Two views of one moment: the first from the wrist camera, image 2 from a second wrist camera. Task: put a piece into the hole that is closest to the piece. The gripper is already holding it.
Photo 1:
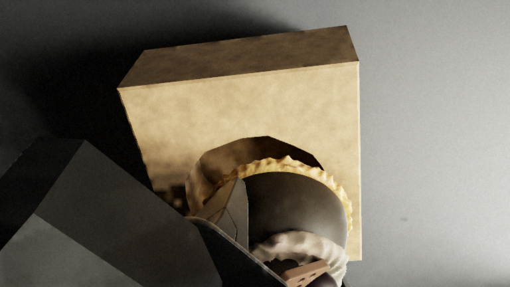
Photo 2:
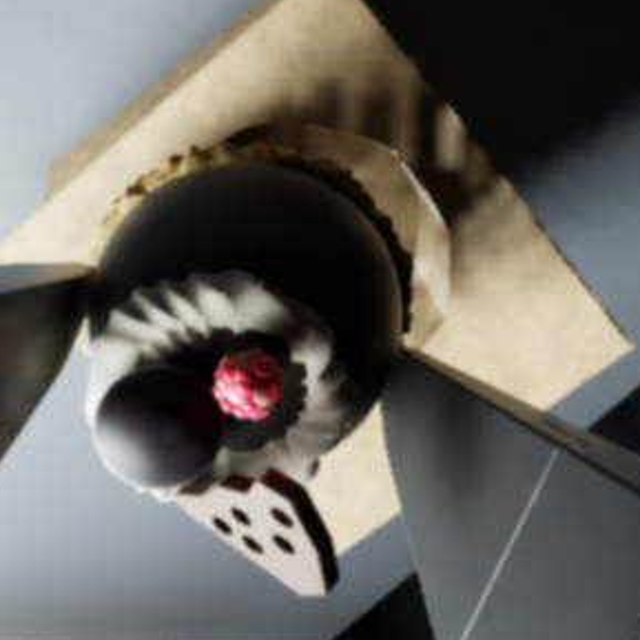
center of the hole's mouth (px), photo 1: (258, 198)
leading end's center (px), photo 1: (277, 214)
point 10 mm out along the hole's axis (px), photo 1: (257, 214)
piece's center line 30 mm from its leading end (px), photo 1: (279, 268)
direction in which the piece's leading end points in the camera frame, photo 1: [0.02, -0.54, 0.84]
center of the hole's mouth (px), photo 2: (295, 280)
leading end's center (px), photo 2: (249, 297)
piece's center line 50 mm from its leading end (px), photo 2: (232, 463)
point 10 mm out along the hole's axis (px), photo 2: (297, 299)
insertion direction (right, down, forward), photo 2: [-0.02, -0.25, 0.97]
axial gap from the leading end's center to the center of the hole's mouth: 5.8 mm
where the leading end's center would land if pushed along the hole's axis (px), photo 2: (250, 285)
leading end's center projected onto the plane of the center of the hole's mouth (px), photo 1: (277, 205)
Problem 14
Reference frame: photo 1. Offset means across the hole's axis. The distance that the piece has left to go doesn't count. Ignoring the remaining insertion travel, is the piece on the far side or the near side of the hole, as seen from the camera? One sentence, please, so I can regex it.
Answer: It is on the far side.
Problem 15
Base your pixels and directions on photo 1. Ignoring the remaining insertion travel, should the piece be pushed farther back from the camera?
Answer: No.
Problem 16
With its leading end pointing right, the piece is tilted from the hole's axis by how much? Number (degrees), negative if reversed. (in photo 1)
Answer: -2
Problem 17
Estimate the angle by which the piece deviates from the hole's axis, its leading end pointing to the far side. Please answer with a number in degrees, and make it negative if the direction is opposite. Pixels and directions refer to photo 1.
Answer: 1
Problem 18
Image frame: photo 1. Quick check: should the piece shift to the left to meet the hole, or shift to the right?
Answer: It should shift to the left.
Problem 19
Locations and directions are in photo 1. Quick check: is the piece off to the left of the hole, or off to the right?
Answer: It's off to the right.
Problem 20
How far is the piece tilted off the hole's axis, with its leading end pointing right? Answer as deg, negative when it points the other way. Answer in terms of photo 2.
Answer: 1
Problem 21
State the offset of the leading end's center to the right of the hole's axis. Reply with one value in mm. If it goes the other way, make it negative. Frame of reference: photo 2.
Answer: -9.4
